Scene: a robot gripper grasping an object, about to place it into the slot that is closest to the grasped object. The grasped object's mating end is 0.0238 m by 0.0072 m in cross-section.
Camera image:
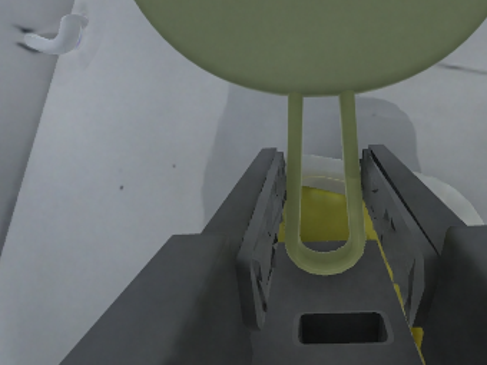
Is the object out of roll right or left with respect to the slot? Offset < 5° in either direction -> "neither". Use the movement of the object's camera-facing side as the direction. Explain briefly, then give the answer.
Across its leading end, its midline runs from [306, 270] to [345, 269]
Matched to the slot, that would run from [306, 270] to [345, 269]
So it's rolled about 0°
=> neither
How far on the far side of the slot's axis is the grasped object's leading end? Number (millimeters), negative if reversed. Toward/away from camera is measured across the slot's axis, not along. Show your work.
Leading end at [325, 270], slot at [341, 327]
Gap along the axis ≈ 11.6 mm
Pushed straight in, it lands at [326, 298]
Its miss has a component of 27.8 px to the far side
Scale that way ≈ 3.42 px/mm
Offset = 27.8 / 3.42 = 8.1 mm
=> +8.1
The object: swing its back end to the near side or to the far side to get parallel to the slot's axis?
near side
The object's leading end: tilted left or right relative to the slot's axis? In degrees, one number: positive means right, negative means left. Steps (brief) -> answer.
Leading end at [325, 270]
50 mm back along its center line: [320, 103]
If it were straight, that would be at [321, 104]
The difference has a component of 2.7 px left
At about 3.82 px/mm, that's 2.7 / 3.82 = 0.7 mm
Its back end leans asin(0.7 / 50) = 1° that way, so its leading end points right
=> +1
